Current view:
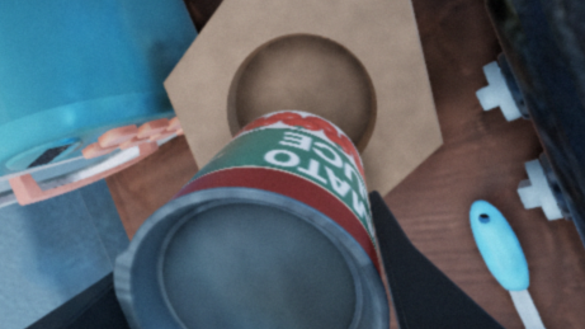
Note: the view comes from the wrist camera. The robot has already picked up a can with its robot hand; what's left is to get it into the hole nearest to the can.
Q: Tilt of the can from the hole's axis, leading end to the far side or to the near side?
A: near side

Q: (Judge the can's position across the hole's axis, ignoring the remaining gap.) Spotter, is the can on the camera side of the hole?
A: No

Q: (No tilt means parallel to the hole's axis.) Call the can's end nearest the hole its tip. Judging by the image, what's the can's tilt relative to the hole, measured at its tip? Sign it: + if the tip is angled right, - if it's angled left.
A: 2°

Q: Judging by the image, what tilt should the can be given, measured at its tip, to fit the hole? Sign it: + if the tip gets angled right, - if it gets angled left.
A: -2°

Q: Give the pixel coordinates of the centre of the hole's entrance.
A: (299, 112)

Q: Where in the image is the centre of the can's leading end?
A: (291, 179)

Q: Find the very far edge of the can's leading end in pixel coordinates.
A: (275, 237)

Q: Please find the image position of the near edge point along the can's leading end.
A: (309, 112)

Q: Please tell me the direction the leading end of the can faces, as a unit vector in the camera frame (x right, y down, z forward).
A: [0.17, -0.34, 0.93]

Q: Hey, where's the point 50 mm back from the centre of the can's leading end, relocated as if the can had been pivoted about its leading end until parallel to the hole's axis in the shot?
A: (279, 234)
